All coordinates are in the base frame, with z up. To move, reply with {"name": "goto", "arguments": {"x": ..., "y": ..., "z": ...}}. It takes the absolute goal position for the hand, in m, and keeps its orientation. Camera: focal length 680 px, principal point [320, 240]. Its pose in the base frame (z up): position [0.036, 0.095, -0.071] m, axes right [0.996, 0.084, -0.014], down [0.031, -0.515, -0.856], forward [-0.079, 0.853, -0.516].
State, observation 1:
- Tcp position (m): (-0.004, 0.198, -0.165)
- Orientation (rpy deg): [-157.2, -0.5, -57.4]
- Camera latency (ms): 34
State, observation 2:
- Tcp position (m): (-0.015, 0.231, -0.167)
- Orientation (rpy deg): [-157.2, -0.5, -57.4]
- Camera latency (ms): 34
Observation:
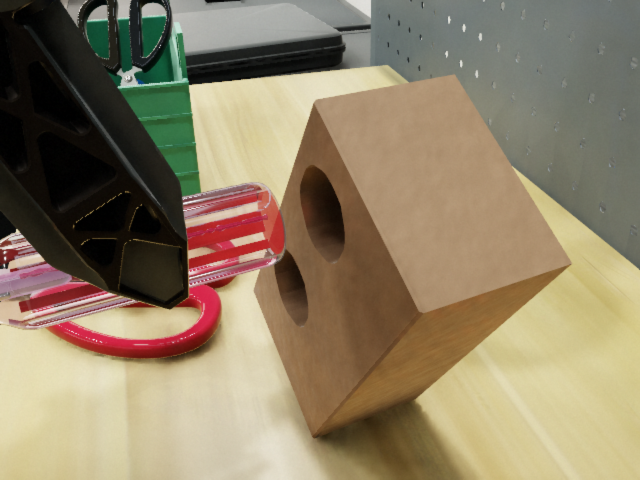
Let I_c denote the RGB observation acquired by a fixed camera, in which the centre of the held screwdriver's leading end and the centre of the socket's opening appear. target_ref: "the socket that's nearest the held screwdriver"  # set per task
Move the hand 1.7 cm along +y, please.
{"name": "goto", "arguments": {"x": -0.015, "y": 0.248, "z": -0.167}}
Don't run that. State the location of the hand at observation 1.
(-0.004, 0.198, -0.165)
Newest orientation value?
[-157.2, -0.5, -57.4]
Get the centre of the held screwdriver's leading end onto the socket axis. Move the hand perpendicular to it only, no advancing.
{"name": "goto", "arguments": {"x": -0.015, "y": 0.231, "z": -0.169}}
